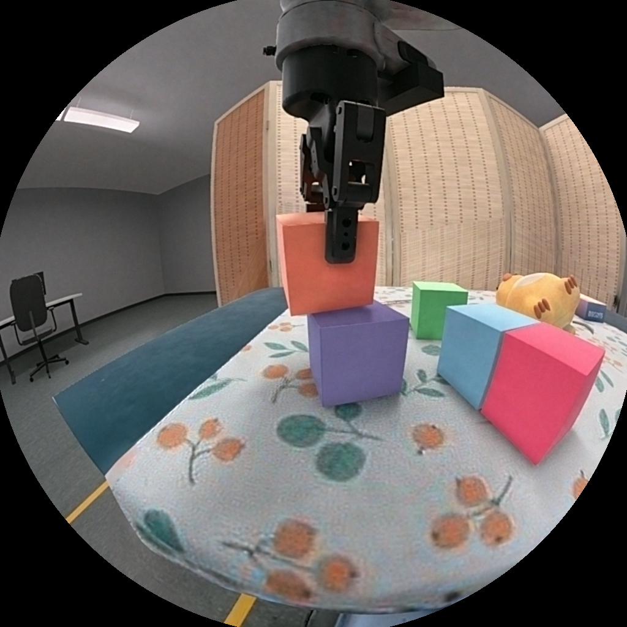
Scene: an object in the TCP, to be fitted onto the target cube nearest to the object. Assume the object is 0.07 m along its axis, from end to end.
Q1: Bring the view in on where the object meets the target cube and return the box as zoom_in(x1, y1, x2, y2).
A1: zoom_in(260, 120, 500, 360)
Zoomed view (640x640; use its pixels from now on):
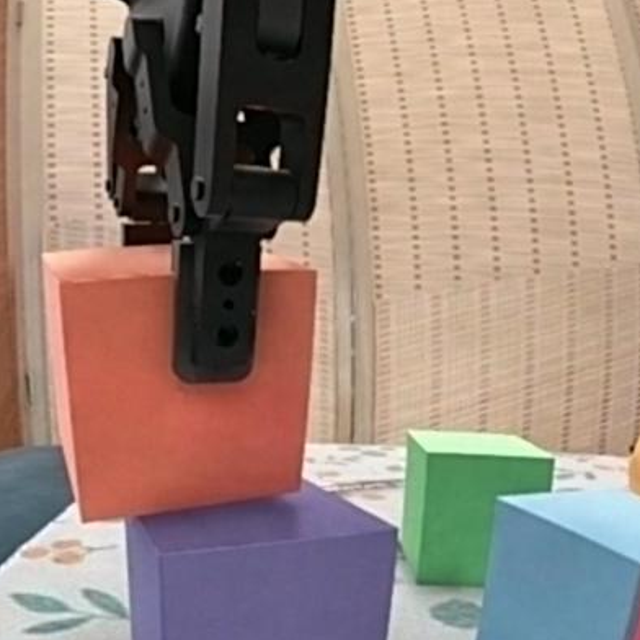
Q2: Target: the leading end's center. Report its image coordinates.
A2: x=167, y=457
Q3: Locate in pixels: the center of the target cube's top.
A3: x=246, y=506
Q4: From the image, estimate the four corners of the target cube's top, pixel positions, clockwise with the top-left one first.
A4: x=121, y=490, x=302, y=475, x=401, y=527, x=156, y=554
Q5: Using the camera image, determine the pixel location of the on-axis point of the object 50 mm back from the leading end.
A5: x=164, y=318
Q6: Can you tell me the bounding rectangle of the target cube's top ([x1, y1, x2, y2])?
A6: [121, 475, 401, 554]
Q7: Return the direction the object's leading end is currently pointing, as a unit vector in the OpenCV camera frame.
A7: [0.04, 0.85, 0.53]
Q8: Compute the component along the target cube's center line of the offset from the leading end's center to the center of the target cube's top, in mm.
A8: 12.5 mm
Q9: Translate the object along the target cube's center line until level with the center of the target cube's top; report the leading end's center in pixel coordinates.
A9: x=169, y=492
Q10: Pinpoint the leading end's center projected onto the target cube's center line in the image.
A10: x=246, y=468
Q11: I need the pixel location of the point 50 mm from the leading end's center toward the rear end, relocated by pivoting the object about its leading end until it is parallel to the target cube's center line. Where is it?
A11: x=161, y=314
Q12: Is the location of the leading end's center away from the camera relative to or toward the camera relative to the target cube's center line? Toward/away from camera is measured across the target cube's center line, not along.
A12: Away
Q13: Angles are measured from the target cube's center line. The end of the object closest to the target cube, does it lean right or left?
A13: It leans left.
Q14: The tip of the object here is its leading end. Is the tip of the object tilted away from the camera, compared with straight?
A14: Yes
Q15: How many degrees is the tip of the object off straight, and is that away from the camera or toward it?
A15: 16°, away from the camera
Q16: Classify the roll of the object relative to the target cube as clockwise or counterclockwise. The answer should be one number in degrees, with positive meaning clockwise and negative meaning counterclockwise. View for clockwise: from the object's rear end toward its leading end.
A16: -3
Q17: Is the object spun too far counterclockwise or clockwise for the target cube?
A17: Counterclockwise
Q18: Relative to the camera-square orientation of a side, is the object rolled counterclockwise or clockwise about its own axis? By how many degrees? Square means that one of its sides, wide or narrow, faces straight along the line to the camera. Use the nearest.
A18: Counterclockwise, 14°
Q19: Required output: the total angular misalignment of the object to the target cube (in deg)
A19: 16°
